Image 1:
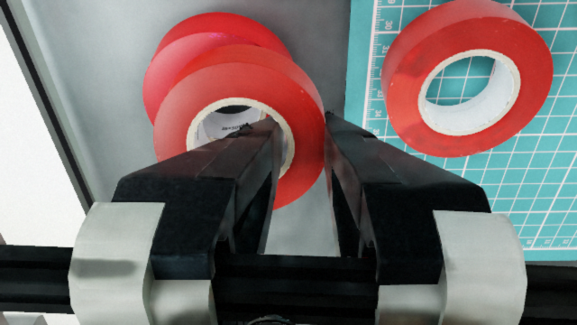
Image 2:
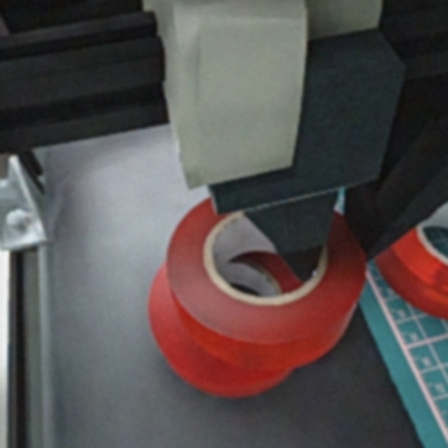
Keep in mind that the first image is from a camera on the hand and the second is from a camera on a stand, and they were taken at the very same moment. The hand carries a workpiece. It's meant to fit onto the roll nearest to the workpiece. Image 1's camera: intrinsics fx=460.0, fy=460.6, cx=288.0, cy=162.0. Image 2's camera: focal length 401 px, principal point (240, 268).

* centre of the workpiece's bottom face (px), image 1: (245, 122)
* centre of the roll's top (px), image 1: (220, 106)
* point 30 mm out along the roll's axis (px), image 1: (210, 155)
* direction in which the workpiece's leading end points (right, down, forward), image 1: [-0.01, -0.54, 0.84]
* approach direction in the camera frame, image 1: [0.00, -0.64, 0.76]
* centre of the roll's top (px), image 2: (232, 299)
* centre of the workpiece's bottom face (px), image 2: (263, 287)
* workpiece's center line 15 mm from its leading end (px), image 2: (265, 259)
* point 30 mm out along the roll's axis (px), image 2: (232, 255)
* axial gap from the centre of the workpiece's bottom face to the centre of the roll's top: 8.3 mm
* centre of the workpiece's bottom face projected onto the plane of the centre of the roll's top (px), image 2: (261, 297)
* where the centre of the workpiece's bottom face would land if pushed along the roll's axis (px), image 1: (247, 109)
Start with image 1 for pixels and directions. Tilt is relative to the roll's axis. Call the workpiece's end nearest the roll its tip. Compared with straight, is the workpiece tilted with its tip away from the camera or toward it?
It's tilted with its tip away from the camera.
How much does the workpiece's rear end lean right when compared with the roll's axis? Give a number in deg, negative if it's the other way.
-1
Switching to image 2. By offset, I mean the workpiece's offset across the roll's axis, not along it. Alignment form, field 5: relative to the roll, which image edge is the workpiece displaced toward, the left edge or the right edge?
Right edge
